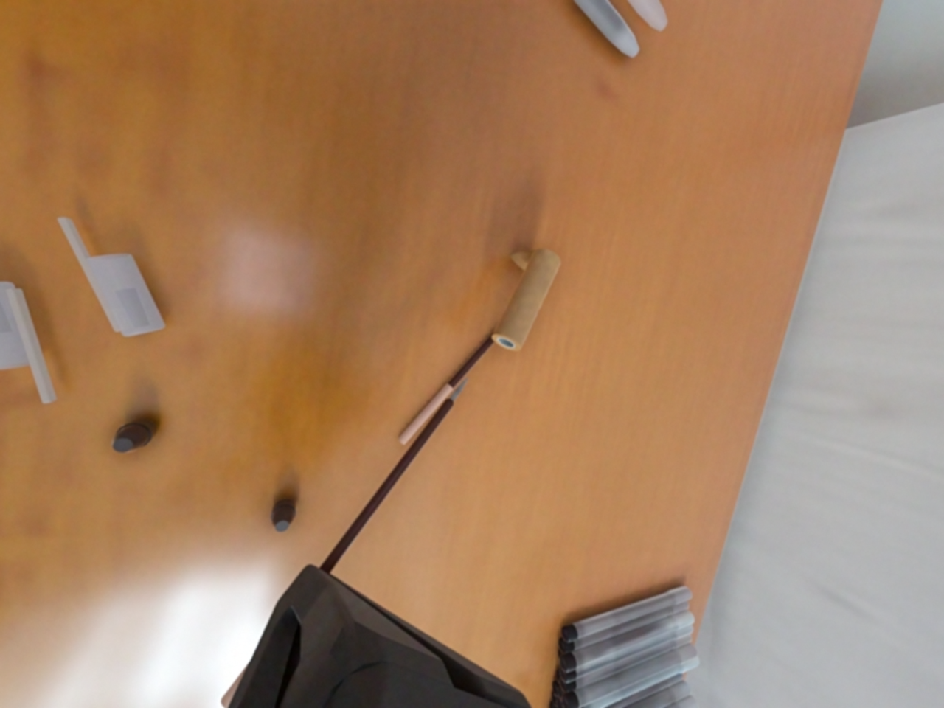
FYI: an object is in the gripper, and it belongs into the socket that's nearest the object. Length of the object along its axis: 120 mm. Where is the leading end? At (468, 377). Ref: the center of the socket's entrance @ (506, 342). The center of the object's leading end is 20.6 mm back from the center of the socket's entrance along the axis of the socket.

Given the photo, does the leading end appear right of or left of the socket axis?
Left
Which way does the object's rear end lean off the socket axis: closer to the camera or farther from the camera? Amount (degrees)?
Closer, 1°
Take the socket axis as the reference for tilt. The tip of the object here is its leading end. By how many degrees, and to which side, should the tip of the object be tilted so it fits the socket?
10° to the left
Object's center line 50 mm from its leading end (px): (384, 489)
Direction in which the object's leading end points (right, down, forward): [0.58, -0.76, 0.28]
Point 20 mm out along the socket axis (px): (485, 385)
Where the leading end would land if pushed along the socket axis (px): (490, 333)
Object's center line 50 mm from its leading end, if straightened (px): (405, 502)
